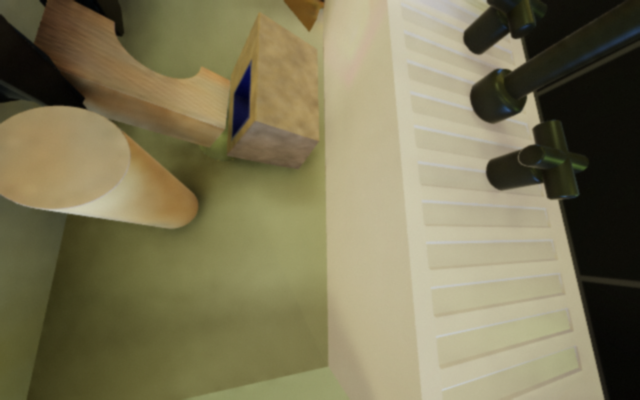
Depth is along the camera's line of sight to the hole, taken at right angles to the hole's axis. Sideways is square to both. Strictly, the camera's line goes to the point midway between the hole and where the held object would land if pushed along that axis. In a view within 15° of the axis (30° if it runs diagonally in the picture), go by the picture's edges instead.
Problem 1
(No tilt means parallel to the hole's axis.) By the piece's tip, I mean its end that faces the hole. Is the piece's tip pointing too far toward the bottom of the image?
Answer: Yes

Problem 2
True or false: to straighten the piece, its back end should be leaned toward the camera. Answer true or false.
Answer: false

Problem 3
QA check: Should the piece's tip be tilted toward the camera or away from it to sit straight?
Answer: The tip should be tilted 2° toward the camera.

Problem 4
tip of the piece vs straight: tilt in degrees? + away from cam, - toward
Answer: +2°

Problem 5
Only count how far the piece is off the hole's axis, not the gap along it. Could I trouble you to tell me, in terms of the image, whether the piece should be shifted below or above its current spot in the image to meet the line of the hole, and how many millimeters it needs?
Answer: Above, 10.6 mm

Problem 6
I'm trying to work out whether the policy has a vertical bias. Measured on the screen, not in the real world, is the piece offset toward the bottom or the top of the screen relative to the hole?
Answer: Bottom

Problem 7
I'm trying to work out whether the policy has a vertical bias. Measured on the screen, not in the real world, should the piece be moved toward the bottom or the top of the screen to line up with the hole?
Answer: Top
